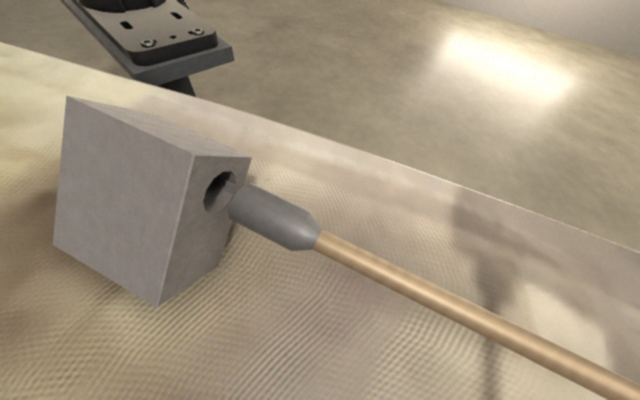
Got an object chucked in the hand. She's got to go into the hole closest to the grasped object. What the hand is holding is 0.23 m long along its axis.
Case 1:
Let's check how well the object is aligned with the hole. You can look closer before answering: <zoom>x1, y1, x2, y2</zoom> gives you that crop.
<zoom>140, 90, 410, 360</zoom>
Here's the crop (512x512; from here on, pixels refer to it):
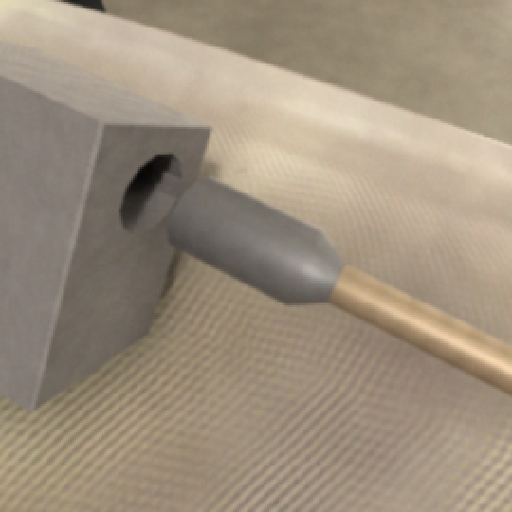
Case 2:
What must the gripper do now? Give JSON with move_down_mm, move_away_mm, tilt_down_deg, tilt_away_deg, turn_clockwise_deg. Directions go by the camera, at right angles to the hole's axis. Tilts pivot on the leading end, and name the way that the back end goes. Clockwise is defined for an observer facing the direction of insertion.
{"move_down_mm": 0.2, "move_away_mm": -0.1, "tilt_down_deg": -1, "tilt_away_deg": 0, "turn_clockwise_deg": 0}
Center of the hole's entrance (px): (153, 194)
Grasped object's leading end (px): (194, 212)
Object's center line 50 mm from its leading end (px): (463, 346)
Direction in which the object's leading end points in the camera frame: [-0.89, -0.42, 0.16]
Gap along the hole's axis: 8.4 mm
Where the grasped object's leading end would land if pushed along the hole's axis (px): (154, 193)
